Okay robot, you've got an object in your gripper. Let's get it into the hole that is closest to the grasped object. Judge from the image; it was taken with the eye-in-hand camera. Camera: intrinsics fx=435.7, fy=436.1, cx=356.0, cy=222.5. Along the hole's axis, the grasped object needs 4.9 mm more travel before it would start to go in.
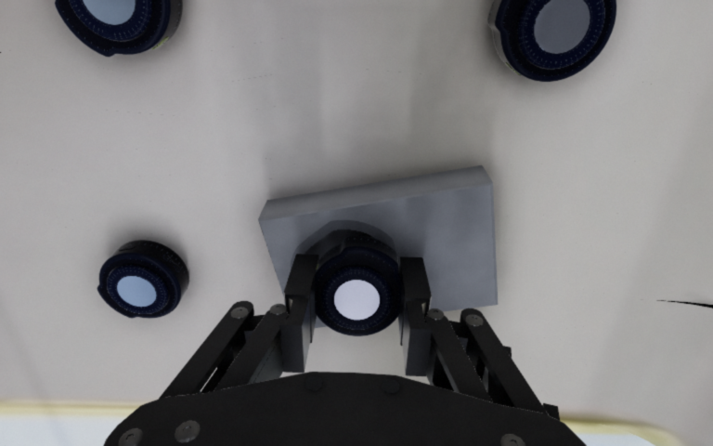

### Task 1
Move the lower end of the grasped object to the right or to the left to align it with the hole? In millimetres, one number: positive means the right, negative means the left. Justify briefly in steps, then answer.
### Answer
Leading end at (358, 278), hole at (346, 271)
Gap along the axis ≈ 4.9 mm
Pushed straight in, it lands at (359, 270)
Its miss has a component of 12.6 px to the right
Scale that way ≈ 2.97 px/mm
Offset = 12.6 / 2.97 = 4.2 mm
So: -4.2
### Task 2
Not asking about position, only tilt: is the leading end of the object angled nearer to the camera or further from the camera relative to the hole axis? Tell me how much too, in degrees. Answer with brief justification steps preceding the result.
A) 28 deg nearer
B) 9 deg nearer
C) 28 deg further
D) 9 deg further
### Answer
If it were straight, the object would be seen about 36° from end-on
It's seen about 27° from end-on
Its tail end leans 36 - 27 = 9° nearer to the camera, so its leading end points further from the camera
So: D
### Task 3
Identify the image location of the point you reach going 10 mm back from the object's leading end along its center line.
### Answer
(358, 294)
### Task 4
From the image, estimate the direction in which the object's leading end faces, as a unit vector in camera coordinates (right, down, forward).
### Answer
[0.03, -0.34, 0.94]
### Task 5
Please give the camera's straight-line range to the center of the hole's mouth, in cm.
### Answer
14.8 cm
